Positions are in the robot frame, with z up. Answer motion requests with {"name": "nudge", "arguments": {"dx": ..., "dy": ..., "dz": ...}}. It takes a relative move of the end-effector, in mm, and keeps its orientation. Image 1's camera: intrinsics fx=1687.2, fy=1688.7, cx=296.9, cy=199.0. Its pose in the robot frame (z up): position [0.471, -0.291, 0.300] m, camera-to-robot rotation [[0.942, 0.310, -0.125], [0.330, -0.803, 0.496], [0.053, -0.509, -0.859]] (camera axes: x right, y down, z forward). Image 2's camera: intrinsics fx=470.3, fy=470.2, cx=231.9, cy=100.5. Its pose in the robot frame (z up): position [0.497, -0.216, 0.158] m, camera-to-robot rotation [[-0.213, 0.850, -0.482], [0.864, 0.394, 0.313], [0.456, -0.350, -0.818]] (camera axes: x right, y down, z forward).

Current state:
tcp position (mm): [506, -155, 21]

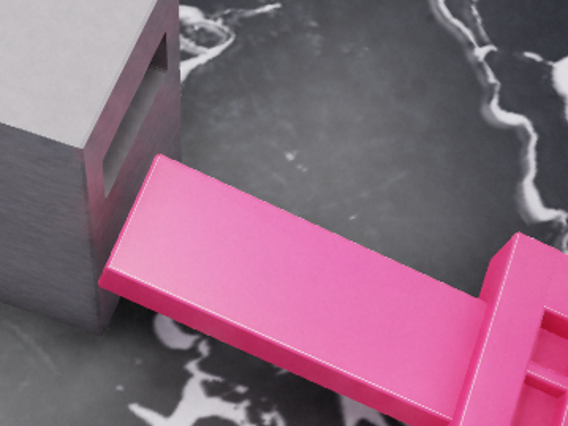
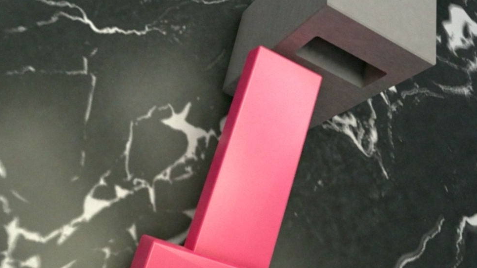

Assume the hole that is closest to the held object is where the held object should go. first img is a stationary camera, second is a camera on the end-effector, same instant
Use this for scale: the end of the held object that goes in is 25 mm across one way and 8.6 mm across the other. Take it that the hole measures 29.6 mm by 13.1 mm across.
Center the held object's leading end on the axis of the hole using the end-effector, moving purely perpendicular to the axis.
{"name": "nudge", "arguments": {"dx": 0, "dy": 16, "dz": 7}}

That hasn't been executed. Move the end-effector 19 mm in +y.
{"name": "nudge", "arguments": {"dx": 0, "dy": 19, "dz": 0}}
